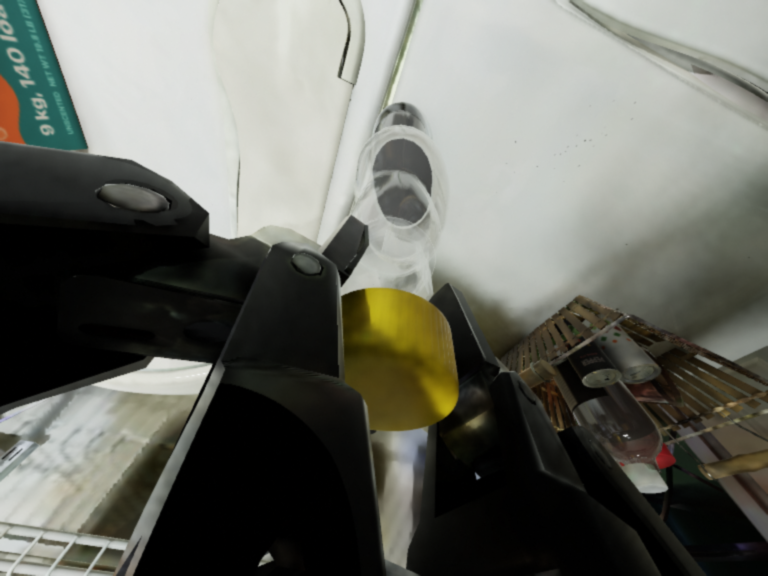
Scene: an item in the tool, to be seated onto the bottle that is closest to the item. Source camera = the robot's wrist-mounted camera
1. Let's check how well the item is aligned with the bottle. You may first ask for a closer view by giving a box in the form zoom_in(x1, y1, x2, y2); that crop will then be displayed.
zoom_in(280, 210, 550, 480)
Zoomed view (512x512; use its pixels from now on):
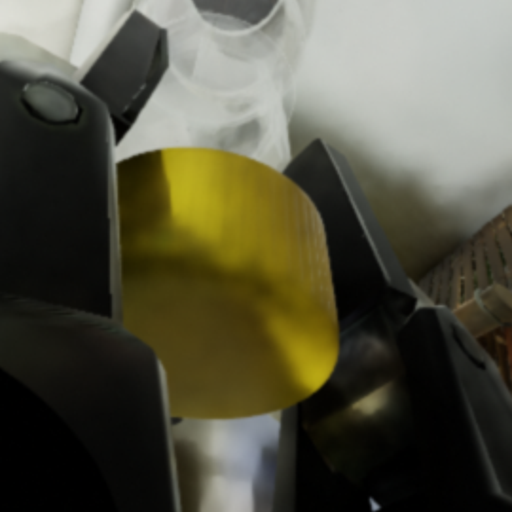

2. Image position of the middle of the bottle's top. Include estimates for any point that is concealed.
(197, 156)

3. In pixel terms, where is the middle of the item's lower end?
(197, 242)

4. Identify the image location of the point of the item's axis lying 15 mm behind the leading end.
(185, 343)

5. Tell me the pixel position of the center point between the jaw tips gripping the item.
(214, 122)

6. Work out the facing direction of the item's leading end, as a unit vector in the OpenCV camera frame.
[0.09, -0.61, 0.79]

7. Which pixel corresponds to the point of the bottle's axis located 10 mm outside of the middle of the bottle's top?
(191, 200)

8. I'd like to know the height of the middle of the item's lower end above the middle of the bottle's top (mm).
14.1 mm

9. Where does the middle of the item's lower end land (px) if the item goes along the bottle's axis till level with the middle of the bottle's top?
(205, 177)

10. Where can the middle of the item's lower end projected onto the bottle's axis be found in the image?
(188, 220)

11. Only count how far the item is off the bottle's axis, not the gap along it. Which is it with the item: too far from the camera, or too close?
Too far from the camera, 4.1 mm.

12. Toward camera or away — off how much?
4.1 mm away from the camera.

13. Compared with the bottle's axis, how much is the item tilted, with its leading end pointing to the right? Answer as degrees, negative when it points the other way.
0

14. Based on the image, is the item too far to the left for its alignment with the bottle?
No

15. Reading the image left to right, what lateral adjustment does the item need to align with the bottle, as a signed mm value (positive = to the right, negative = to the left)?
-1.8 mm
